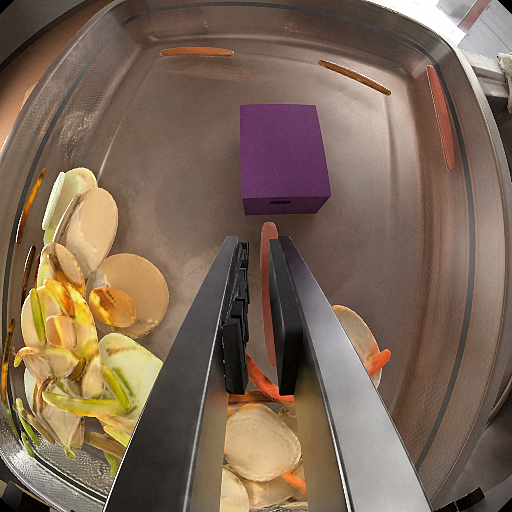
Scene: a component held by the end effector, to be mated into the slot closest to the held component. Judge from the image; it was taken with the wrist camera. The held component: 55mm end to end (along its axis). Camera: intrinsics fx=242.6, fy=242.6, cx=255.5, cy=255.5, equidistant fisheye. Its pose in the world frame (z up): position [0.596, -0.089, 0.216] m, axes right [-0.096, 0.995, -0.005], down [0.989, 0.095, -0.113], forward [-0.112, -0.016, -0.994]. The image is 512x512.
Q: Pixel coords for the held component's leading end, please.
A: (268, 221)

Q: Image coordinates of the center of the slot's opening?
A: (279, 202)

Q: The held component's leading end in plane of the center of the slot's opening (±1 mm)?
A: No

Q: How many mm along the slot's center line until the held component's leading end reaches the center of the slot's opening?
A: 8 mm

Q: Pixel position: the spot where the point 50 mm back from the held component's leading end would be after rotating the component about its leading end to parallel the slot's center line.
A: (274, 356)

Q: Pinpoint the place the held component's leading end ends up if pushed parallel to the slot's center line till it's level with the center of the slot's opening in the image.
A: (267, 201)

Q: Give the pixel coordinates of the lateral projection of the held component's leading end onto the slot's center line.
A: (281, 222)

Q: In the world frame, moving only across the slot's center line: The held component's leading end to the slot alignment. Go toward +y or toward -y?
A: +y

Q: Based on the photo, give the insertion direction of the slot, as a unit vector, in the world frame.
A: [-0.99, -0.14, 0.00]

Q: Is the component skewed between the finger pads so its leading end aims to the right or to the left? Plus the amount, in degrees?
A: Left, 2°

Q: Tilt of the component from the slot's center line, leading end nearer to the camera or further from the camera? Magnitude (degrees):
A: Nearer, 1°

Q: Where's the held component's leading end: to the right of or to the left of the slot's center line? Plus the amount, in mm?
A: Left, 5 mm

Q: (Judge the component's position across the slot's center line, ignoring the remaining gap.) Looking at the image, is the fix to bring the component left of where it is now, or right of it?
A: The fix is to bring it right.

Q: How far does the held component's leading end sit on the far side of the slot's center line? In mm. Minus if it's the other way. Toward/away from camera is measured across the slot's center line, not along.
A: -1

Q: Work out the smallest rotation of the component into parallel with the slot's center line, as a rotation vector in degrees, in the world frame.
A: [0, -1, -1]

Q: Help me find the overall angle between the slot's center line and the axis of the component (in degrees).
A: 1°
